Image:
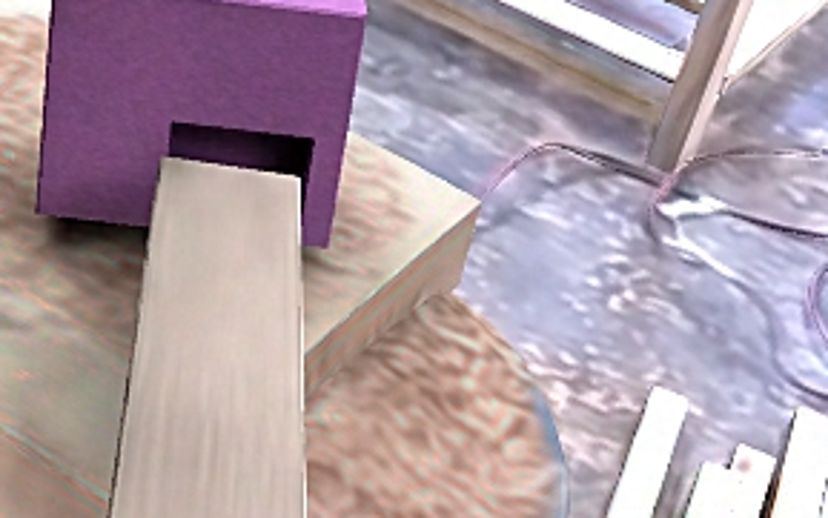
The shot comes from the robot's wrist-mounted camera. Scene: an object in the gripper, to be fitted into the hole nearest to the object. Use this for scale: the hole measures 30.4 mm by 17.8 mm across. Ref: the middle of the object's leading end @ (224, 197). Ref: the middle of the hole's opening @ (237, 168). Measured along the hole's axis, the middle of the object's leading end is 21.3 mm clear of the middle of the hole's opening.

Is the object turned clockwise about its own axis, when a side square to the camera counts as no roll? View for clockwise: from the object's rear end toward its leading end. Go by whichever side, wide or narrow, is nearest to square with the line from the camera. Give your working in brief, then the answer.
Across its leading end, its midline runs from (155, 187) to (293, 208)
Square to the camera, that would run from (154, 193) to (294, 202)
So it's rolled about 6° clockwise
Final answer: yes
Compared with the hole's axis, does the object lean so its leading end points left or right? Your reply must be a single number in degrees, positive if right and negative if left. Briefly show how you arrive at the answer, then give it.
Leading end at (224, 197)
50 mm back along its center line: (214, 347)
If it were straight, that would be at (217, 322)
The difference has a component of 1.2 px left
At about 5.92 px/mm, that's 1.2 / 5.92 = 0.2 mm
Its rear end leans asin(0.2 / 50) = 0° that way
Final answer: 0
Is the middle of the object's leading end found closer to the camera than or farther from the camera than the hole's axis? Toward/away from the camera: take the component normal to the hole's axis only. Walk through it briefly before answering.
Leading end at (224, 197), hole at (237, 168)
Gap along the axis ≈ 21.3 mm
Pushed straight in, it lands at (227, 155)
Its miss has a component of 12.4 px closer to the camera
Scale that way ≈ 4.34 px/mm
Offset = 12.4 / 4.34 = 2.9 mm
Final answer: closer
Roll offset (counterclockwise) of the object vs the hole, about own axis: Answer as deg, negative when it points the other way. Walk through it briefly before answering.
Across its leading end, its midline runs from (155, 187) to (293, 208)
Matched to the hole, that would run from (154, 189) to (294, 206)
So it's rolled about 2° clockwise
Final answer: -2
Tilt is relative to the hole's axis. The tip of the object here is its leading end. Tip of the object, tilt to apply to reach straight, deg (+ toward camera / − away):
-6°
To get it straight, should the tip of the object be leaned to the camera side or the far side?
Lean it 6° to the far side.
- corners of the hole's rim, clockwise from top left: (170, 121), (315, 138), (303, 214), (161, 197)
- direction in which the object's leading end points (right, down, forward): [0.06, -0.51, 0.86]
